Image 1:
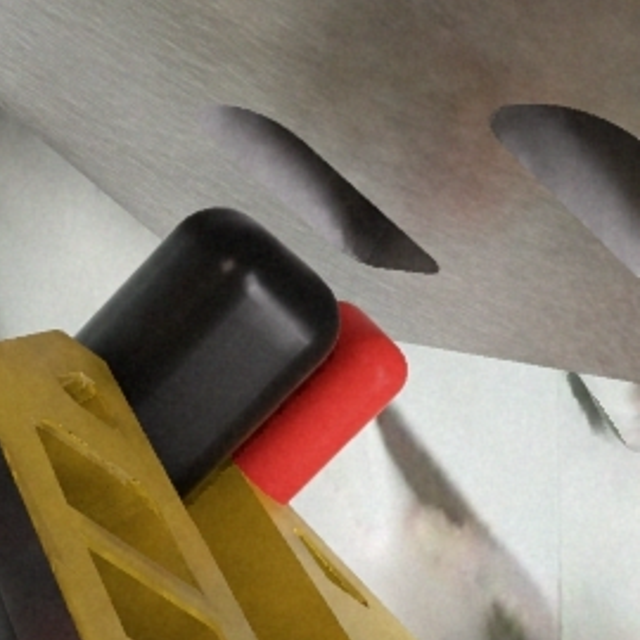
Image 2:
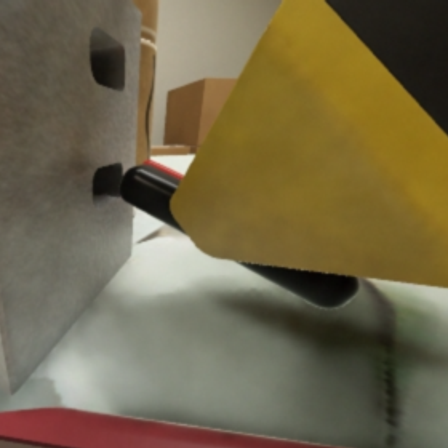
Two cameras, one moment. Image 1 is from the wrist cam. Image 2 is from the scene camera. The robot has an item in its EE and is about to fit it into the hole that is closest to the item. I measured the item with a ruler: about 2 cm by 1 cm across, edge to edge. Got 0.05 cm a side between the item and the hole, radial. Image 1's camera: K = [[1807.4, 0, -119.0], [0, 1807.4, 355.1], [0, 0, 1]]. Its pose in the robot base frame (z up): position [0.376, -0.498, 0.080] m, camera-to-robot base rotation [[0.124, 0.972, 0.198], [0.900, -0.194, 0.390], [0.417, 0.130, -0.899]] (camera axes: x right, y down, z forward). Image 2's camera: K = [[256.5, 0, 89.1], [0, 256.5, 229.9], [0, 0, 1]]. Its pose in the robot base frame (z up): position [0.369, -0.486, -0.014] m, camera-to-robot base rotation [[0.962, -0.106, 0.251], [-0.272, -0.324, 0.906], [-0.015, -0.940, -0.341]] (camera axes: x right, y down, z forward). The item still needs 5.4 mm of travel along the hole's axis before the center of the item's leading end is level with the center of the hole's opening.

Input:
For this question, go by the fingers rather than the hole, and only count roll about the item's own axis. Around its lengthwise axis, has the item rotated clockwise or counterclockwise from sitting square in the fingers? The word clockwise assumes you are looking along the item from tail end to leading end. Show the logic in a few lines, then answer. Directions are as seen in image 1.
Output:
Across its leading end, its midline runs from (234, 201) to (401, 347)
Square in the fingers, that would run from (239, 207) to (396, 341)
So it's rolled about 5° counterclockwise
=> counterclockwise
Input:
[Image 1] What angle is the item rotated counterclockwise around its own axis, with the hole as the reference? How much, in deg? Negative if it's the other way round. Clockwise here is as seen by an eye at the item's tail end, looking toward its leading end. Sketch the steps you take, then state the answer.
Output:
Across its leading end, its midline runs from (234, 201) to (401, 347)
Matched to the hole, that would run from (234, 201) to (402, 347)
So it's rolled about 1° clockwise
=> -1
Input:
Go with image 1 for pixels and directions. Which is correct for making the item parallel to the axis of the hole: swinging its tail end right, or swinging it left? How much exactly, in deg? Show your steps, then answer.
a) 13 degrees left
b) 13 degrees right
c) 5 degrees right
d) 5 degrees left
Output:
Leading end at (320, 276)
10 mm back along its center line: (223, 376)
If it were straight, that would be at (249, 393)
The difference has a component of 31.2 px left
At about 14.13 px/mm, that's 31.2 / 14.13 = 2.2 mm
Its tail end leans asin(2.2 / 10) = 13° that way, so its leading end points right
=> b
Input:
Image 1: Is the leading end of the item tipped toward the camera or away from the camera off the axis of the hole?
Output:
toward
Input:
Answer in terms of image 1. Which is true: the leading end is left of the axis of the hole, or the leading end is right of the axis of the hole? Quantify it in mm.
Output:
right, 3.6 mm
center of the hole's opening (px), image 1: (313, 190)
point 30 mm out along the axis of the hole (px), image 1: (98, 541)
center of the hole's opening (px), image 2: (109, 184)
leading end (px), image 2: (130, 175)
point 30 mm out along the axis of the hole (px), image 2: (226, 193)
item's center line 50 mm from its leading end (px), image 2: (319, 272)
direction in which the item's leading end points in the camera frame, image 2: [-0.82, -0.50, 0.28]
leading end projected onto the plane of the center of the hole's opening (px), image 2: (113, 174)
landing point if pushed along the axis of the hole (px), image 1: (359, 213)
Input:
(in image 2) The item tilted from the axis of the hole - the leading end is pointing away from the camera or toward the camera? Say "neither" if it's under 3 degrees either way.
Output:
toward
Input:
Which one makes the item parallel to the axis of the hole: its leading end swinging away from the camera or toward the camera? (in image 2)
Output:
away
